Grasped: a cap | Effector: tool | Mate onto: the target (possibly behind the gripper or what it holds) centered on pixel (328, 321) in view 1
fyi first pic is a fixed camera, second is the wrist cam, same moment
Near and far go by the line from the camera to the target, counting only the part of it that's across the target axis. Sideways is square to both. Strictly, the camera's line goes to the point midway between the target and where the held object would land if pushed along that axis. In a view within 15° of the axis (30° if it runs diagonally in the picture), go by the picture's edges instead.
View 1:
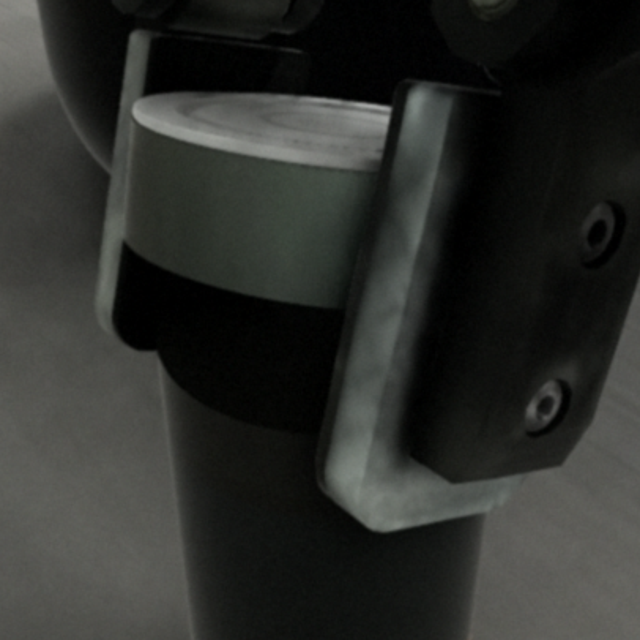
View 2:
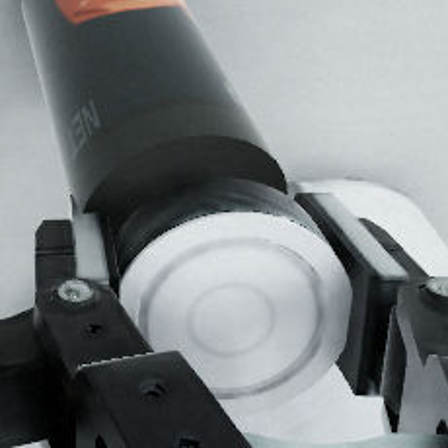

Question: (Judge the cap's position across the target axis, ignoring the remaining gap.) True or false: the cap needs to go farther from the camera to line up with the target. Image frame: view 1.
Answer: True
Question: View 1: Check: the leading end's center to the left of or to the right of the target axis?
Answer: left
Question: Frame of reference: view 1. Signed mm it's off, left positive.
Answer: 2 mm
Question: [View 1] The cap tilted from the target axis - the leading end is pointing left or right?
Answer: left
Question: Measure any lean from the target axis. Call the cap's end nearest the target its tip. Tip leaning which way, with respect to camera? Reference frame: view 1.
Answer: Toward the camera.
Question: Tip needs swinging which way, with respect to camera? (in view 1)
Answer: Away from the camera.
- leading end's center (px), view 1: (313, 248)
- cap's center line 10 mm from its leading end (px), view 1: (328, 152)
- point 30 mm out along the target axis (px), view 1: (328, 64)
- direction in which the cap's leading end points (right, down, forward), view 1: [-0.09, 0.92, 0.38]
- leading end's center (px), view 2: (214, 278)
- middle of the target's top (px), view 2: (184, 217)
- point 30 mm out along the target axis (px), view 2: (238, 349)
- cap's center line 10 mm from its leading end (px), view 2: (227, 310)
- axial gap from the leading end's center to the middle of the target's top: 12 mm
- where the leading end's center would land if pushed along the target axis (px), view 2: (194, 229)
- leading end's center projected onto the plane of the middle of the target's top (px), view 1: (314, 343)
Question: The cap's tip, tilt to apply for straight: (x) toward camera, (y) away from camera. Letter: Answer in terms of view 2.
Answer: x
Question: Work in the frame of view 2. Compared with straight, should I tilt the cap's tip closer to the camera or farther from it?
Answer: Closer to the camera.
